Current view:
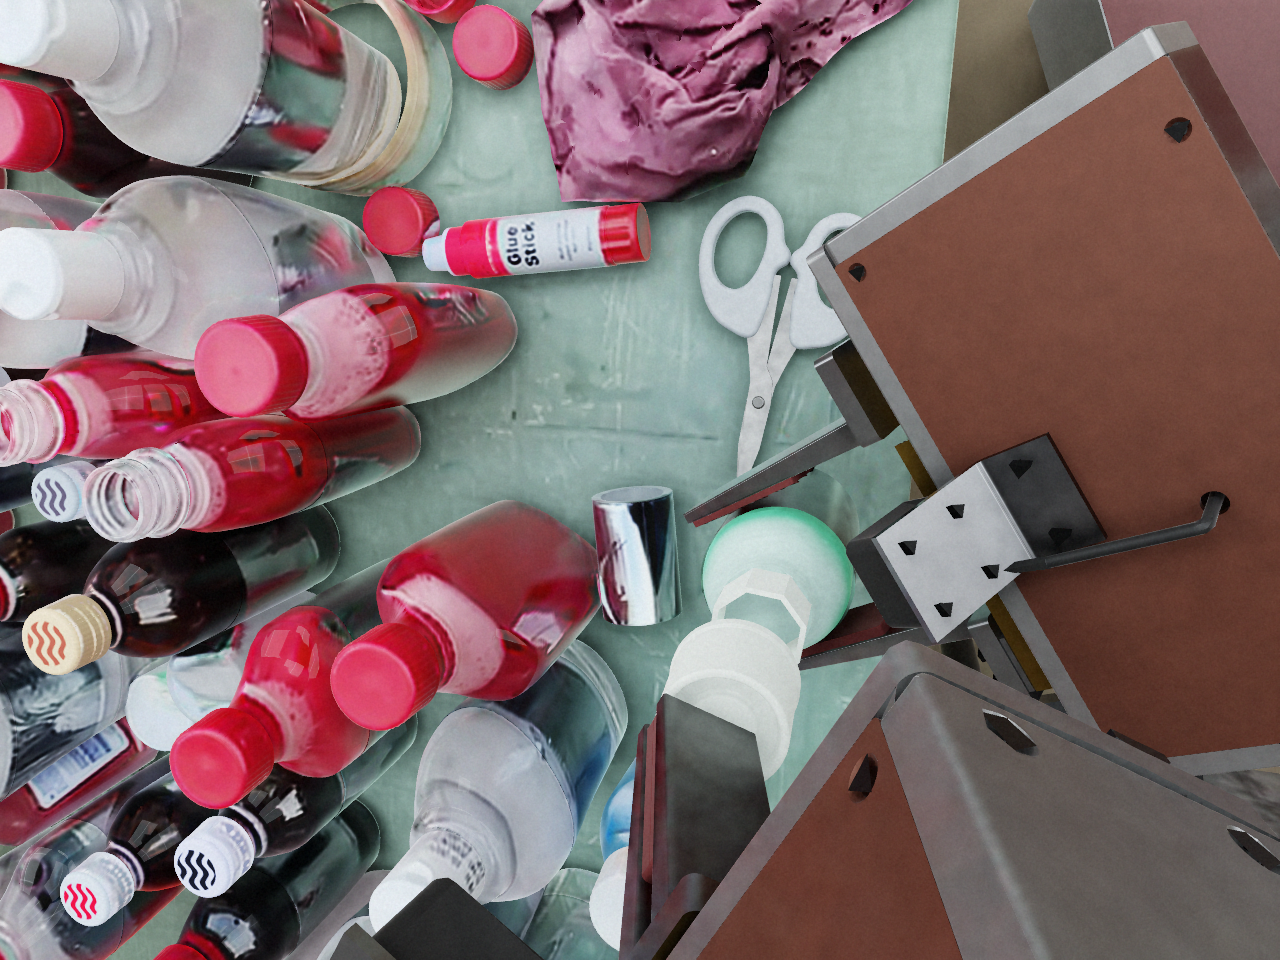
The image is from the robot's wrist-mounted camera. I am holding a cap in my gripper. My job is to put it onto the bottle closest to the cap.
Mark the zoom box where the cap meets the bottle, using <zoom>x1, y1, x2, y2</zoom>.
<zoom>620, 530, 900, 810</zoom>
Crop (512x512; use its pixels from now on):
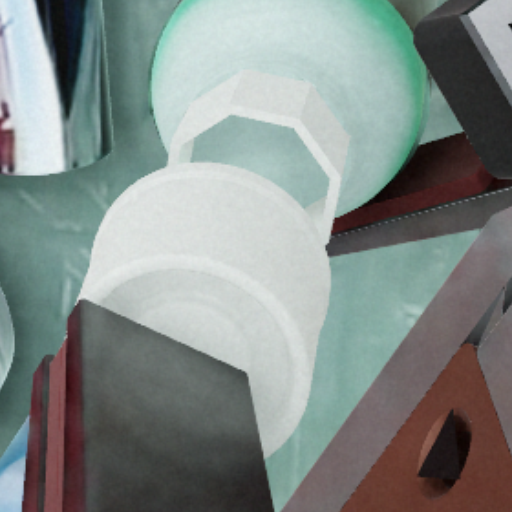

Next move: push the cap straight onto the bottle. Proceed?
No. Swing the cap's back end 3° left and 3° towards the camera, pivoting on its leading end. Move the cap 1.2 mm right and 5.1 mm towards the camera. Then push it straight on.
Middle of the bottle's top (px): [249, 191]
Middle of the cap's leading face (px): [211, 267]
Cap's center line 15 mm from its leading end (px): [196, 323]
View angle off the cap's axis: 28°
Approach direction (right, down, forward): [0.25, -0.20, 0.95]
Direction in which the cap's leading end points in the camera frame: [0.22, -0.26, 0.94]
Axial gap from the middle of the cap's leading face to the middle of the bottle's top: 17.0 mm
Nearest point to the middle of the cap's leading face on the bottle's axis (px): [232, 237]
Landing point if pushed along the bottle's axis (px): [229, 219]
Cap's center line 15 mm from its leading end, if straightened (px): [193, 316]
